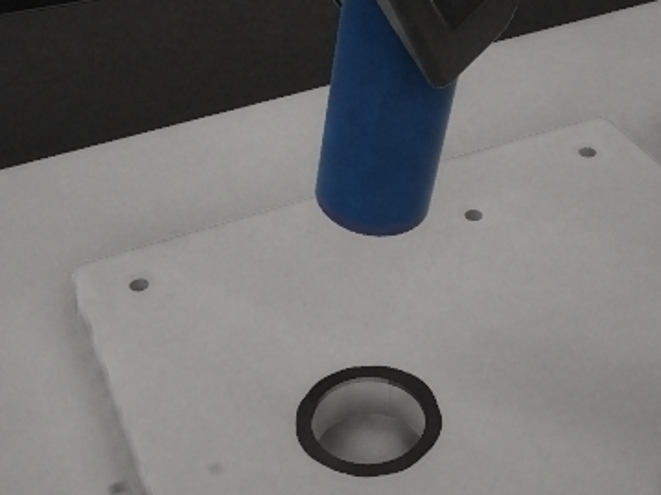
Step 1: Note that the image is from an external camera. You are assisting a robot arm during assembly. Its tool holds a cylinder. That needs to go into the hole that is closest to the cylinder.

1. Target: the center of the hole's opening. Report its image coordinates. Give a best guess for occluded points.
(368, 419)

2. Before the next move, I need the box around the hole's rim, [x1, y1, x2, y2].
[310, 377, 425, 464]

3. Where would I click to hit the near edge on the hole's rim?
(369, 464)

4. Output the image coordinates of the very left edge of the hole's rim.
(310, 420)

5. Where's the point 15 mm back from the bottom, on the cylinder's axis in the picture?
(387, 115)

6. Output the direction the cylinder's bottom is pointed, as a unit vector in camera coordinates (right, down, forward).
[-0.12, 0.79, 0.60]

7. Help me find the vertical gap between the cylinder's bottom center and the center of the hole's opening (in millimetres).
35.9

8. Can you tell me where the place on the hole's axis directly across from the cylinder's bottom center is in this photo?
(360, 230)

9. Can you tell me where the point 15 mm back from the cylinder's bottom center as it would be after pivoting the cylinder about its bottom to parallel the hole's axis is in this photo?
(369, 108)

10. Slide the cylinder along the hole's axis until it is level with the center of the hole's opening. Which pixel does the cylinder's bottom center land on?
(378, 384)

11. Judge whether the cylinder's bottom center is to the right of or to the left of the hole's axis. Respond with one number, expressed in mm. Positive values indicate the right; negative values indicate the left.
1.7

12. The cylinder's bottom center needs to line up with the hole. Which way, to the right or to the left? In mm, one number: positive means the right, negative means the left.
-1.7

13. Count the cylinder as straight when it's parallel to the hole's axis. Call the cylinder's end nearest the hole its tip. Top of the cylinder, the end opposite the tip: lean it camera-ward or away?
Away

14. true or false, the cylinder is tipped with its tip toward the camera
false

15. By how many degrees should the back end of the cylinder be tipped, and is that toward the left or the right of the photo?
9°, toward the left.

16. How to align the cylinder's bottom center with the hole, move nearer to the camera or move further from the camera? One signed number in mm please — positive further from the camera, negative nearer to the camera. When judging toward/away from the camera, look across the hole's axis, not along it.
-7.1

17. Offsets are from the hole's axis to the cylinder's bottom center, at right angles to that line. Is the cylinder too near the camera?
No

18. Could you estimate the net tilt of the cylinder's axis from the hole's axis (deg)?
11
